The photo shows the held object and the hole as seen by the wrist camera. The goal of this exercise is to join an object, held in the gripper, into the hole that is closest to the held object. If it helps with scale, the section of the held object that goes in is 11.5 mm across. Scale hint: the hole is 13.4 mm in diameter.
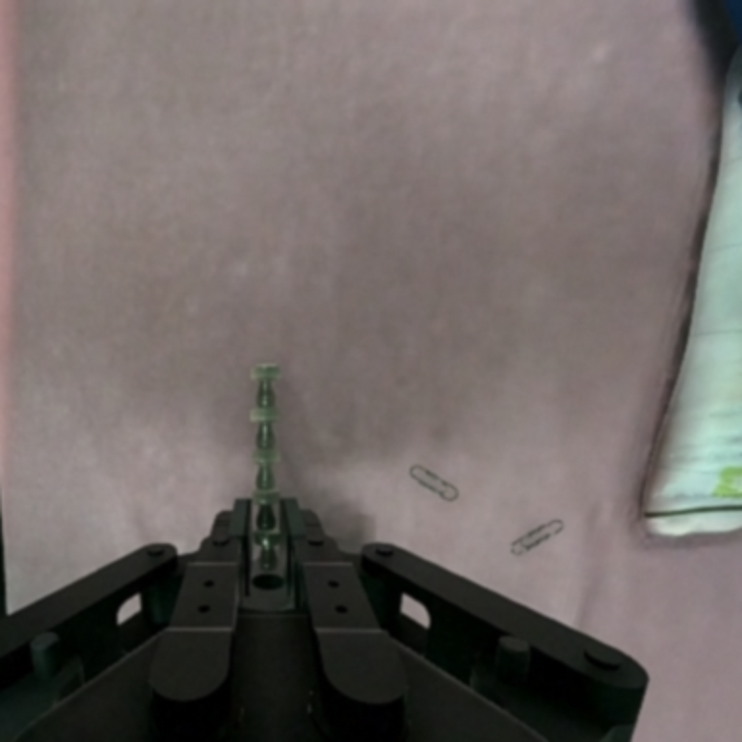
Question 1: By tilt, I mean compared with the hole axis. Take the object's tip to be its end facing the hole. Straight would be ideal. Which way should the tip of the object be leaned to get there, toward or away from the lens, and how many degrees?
Away from the lens, 7°
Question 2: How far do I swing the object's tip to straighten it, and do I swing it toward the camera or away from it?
7°, away from the camera
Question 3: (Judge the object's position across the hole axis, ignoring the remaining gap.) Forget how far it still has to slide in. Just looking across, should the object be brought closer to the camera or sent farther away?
closer
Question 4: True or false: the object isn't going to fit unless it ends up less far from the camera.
True
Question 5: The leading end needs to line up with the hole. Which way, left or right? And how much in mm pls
0.0 mm
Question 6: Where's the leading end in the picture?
(268, 569)
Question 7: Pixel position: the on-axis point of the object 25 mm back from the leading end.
(267, 508)
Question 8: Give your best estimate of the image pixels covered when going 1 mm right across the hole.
2.5
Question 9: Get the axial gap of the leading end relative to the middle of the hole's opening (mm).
3.1
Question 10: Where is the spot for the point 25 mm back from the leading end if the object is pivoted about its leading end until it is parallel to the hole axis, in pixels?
(267, 510)
